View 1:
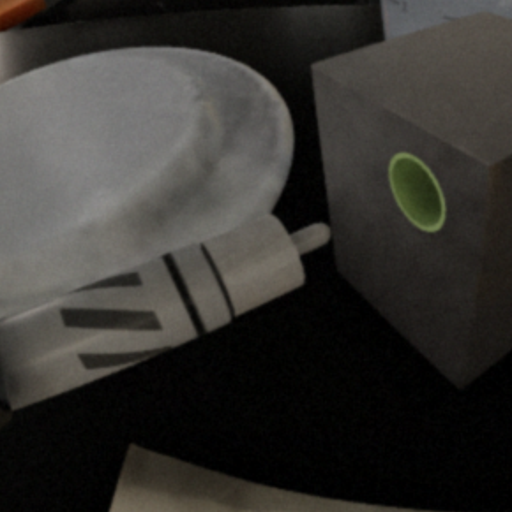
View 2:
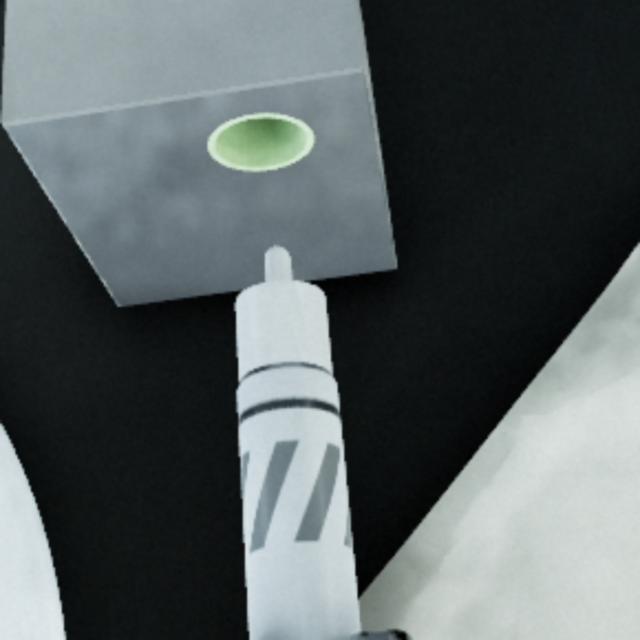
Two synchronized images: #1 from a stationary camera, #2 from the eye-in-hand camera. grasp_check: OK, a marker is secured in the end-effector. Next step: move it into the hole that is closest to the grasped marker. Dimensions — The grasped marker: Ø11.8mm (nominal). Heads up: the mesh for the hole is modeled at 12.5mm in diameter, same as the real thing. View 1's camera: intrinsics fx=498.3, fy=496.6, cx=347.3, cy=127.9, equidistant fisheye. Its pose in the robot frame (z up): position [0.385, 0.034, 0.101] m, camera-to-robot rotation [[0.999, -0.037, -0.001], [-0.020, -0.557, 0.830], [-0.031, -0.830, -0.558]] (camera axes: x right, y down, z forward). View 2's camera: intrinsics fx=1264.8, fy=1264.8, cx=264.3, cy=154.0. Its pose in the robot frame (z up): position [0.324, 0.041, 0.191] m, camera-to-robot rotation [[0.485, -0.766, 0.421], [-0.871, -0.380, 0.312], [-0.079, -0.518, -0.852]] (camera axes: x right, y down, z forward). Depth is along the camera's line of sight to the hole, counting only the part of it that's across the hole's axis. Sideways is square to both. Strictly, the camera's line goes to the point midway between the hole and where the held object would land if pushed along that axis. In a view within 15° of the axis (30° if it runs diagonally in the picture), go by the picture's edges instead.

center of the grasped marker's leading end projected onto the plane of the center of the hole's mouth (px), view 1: (420, 183)
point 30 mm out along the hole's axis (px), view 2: (278, 350)
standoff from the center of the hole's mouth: 17.4 mm
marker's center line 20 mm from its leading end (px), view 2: (287, 398)
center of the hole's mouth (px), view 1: (415, 192)

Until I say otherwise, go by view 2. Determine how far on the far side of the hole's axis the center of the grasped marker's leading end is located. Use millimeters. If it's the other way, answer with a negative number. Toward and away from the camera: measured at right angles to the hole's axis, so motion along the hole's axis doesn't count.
-2.8

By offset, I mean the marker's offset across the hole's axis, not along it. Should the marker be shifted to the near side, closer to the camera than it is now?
No
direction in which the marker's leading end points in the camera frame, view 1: [0.83, -0.32, 0.45]
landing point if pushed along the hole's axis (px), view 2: (266, 131)
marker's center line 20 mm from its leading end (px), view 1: (201, 286)
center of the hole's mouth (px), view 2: (261, 143)
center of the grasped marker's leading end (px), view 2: (276, 248)
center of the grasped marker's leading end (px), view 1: (329, 229)

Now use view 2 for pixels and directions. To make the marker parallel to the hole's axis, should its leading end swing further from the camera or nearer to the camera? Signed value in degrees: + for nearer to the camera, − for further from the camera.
1

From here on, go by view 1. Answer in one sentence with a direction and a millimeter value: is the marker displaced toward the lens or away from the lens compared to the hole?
It is displaced 2.7 mm toward the lens.

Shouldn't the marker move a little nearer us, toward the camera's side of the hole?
No
